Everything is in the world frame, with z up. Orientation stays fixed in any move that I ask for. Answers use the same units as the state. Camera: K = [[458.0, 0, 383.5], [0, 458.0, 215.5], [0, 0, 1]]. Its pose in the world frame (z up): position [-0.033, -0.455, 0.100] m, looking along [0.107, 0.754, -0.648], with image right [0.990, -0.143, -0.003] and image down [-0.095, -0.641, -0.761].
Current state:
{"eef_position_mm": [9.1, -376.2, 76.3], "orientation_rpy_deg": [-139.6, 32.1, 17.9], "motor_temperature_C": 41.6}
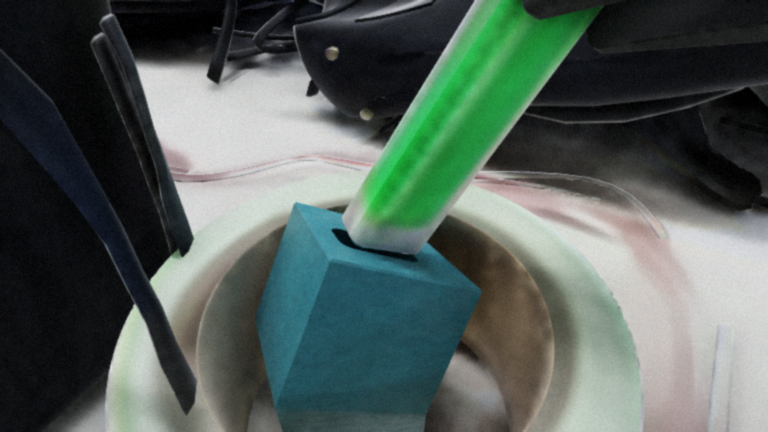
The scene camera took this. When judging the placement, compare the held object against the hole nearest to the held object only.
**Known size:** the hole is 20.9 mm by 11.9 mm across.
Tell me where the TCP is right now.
[9.1, -376.2, 76.3]
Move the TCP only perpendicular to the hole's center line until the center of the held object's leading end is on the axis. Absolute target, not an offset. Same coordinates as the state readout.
[8.8, -376.6, 76.6]
